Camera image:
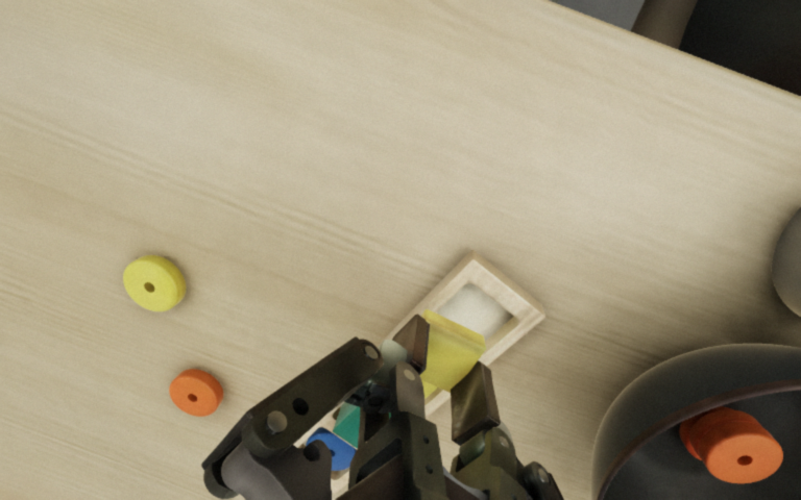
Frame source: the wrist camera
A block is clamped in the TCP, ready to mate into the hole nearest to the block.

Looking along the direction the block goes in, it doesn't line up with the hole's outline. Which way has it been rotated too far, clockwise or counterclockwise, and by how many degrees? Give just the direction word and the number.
counterclockwise 12
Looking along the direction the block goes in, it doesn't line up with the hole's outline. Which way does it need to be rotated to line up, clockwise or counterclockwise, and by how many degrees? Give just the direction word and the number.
clockwise 12
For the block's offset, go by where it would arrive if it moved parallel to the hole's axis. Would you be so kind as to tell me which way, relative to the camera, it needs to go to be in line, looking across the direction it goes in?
Away from the camera
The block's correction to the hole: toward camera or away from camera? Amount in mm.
Away from camera, 8 mm.
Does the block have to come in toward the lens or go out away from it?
out
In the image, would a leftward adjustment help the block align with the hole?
No
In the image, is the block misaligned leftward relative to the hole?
Yes
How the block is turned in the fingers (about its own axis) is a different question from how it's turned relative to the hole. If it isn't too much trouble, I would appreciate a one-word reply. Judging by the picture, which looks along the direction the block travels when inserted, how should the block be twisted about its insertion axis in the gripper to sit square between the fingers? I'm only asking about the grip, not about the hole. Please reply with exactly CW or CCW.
CW
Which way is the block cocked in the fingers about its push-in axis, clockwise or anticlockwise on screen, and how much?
anticlockwise, 13°
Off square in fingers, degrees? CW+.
-13°
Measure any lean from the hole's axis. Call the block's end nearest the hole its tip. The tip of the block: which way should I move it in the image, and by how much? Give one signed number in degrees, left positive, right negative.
-3°
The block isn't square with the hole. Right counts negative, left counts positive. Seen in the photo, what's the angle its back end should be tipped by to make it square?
3°
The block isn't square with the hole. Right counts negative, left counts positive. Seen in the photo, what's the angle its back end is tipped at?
-3°
